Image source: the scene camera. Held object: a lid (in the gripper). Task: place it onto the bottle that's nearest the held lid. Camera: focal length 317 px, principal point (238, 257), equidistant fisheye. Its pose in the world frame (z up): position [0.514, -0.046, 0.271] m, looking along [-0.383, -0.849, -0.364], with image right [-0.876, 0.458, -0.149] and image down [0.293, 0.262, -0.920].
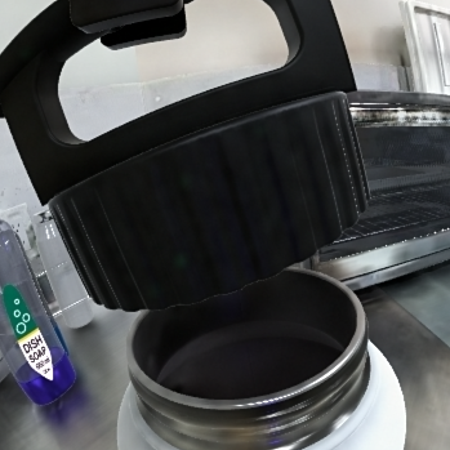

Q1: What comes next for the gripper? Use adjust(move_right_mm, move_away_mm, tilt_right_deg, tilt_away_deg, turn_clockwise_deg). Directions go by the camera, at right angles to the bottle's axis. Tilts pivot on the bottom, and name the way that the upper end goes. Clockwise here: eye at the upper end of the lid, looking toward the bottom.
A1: adjust(0.9, -6.0, 10, 2, 0)
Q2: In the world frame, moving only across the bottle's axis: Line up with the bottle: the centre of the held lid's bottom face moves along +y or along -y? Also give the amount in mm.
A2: +y, 5.9 mm
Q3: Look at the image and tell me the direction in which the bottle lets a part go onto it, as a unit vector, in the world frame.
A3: [0.00, 0.00, -1.00]
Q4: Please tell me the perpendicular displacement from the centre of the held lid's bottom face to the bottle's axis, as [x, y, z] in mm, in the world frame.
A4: [1.5, 5.9, 0.0]
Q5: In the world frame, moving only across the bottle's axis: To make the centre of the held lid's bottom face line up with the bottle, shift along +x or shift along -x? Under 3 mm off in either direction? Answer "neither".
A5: neither
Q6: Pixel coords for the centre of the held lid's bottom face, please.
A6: (222, 223)
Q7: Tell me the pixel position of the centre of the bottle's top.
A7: (241, 314)
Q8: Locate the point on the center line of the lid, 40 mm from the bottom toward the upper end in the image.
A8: (162, 62)
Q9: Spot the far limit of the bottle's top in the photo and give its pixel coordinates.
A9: (232, 267)
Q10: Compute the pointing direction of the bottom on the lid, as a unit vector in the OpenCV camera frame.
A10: [0.32, 0.86, 0.39]
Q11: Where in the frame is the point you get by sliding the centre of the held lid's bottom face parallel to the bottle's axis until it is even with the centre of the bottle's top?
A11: (235, 303)
